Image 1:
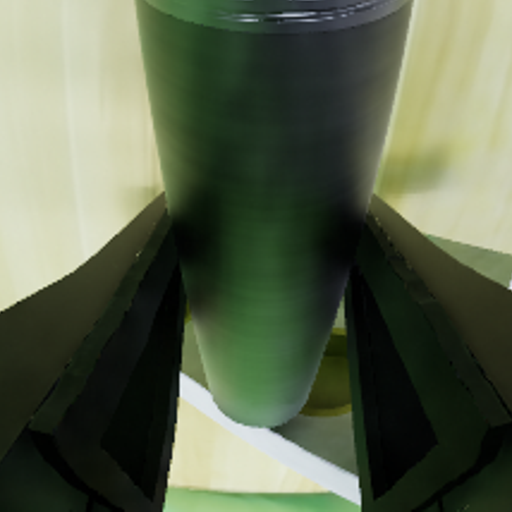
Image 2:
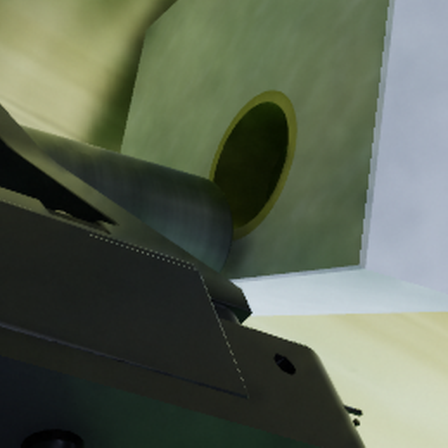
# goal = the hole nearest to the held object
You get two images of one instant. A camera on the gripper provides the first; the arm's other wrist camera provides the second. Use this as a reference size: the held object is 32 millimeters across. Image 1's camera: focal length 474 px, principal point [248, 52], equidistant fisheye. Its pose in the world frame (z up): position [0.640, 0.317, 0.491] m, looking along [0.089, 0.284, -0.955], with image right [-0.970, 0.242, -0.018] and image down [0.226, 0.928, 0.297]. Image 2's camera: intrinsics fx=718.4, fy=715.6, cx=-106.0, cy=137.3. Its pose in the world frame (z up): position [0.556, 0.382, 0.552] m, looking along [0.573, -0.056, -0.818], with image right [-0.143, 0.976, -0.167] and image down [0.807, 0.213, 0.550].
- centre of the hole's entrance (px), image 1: [326, 369]
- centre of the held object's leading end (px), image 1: [259, 382]
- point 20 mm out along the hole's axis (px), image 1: [323, 335]
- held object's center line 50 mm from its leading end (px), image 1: [263, 319]
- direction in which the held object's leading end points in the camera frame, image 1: [0.00, 0.85, 0.53]
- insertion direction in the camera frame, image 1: [0.14, 0.95, 0.29]
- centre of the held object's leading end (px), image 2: [186, 237]
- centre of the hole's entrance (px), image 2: [247, 165]
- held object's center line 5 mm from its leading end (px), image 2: [170, 233]
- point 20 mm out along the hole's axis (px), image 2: [169, 141]
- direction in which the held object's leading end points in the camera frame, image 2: [0.92, 0.25, 0.29]
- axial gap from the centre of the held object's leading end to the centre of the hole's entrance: 0.006 m
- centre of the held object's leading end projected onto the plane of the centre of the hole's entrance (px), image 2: [209, 244]
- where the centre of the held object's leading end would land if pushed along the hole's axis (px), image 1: [262, 392]
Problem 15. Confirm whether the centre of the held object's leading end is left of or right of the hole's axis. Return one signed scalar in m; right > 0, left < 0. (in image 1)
-0.022
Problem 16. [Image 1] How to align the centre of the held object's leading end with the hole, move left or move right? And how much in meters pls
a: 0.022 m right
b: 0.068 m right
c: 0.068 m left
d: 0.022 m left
a
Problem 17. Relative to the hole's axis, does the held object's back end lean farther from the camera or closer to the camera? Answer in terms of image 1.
closer
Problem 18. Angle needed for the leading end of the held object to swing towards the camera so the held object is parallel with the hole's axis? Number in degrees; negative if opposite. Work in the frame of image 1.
15.6
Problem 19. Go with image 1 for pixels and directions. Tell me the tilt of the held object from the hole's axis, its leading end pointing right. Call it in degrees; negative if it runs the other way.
-6.9
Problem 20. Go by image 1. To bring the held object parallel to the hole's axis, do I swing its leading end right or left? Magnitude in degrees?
right, 6.9 deg
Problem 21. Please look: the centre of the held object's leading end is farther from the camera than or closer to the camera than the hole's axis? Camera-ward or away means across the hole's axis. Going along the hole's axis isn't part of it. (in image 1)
closer
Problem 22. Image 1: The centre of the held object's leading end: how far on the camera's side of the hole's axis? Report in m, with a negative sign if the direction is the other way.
0.005
